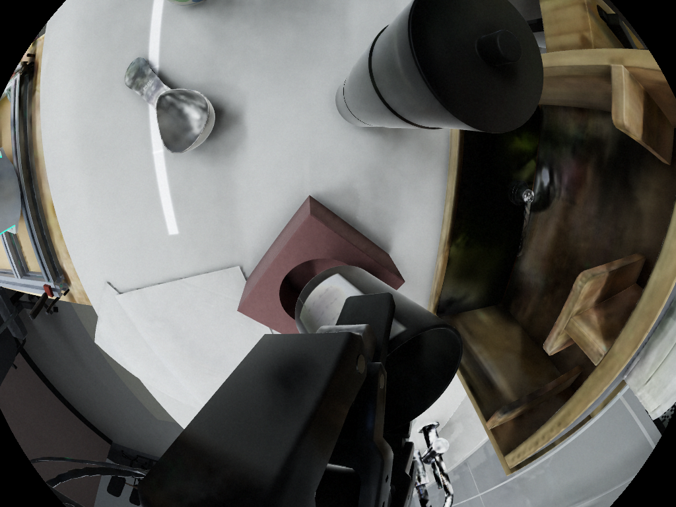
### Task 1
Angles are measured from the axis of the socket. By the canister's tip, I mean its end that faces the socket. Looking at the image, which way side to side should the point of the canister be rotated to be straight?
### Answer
Right
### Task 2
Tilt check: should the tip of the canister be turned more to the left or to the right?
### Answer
right
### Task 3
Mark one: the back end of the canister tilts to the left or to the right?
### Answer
right
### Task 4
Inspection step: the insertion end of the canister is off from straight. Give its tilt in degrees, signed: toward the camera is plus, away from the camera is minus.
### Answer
-8.8°
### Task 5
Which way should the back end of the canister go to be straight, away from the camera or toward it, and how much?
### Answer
Away from the camera, 8.8 degrees.
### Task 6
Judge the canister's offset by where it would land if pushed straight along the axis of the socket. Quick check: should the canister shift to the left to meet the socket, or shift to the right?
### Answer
It should shift to the left.
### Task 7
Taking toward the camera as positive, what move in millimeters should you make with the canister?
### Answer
-4 mm
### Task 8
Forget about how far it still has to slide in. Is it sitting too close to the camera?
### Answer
Yes
